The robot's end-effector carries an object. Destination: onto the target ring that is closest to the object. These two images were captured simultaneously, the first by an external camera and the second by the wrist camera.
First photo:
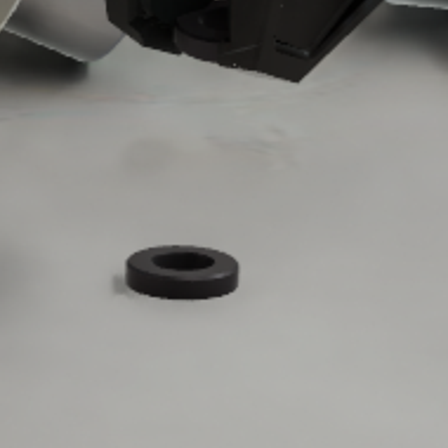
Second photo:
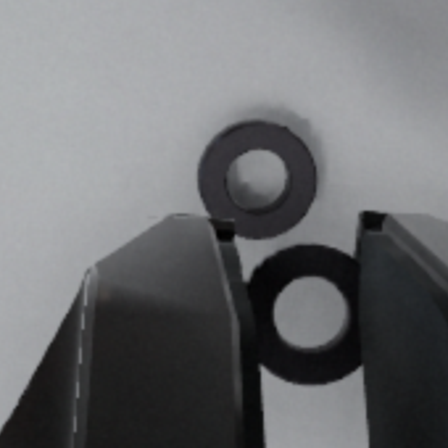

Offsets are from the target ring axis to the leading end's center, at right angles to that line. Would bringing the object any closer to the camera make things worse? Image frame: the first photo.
No
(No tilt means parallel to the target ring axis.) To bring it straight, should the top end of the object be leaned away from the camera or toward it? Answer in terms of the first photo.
Lean it 8 degrees away from the camera.
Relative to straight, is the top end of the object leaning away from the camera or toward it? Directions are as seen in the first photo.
It leans 8 degrees toward the camera.
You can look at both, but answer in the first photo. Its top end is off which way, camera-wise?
Toward the camera.
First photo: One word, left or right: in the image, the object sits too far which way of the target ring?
right
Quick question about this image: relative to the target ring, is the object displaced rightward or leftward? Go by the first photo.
It's displaced rightward.
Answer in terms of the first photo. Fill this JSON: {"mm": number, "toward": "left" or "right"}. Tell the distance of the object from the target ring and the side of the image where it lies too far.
{"mm": 3.5, "toward": "right"}
